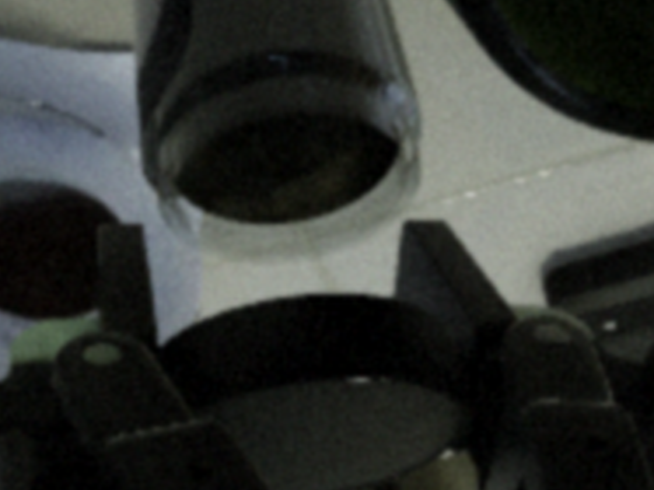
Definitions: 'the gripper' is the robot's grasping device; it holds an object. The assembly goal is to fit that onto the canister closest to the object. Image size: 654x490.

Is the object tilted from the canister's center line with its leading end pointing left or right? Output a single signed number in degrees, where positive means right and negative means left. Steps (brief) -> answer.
Leading end at [298, 372]
10 mm back along its center line: [306, 437]
If it were straight, that would be at [307, 436]
The difference has a component of 0.5 px left
At about 7.29 px/mm, that's 0.5 / 7.29 = 0.1 mm
Its rear end leans asin(0.1 / 10) = 1° that way, so its leading end points right
Final answer: 1
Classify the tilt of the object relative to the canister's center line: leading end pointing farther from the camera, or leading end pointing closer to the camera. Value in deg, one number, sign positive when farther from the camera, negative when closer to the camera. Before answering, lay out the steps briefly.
If it were straight, the object would be seen about 64° from end-on
It's seen about 65° from end-on
Its rear end leans 65 - 64 = 1° farther from the camera, so its leading end points closer to the camera
Final answer: -1
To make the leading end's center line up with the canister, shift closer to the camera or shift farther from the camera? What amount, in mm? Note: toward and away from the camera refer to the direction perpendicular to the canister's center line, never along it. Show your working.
Leading end at [298, 372], canister at [286, 163]
Gap along the axis ≈ 30.9 mm
Pushed straight on, it lands at [274, 196]
Its miss has a component of 30.8 px farther from the camera
Scale that way ≈ 3.88 px/mm
Offset = 30.8 / 3.88 = 7.9 mm
Final answer: 7.9 mm closer
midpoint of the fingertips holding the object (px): [267, 275]
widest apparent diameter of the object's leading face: 316 px
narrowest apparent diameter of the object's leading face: 137 px
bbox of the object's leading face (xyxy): [141, 291, 453, 433]
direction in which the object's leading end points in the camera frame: [-0.03, -0.83, 0.56]
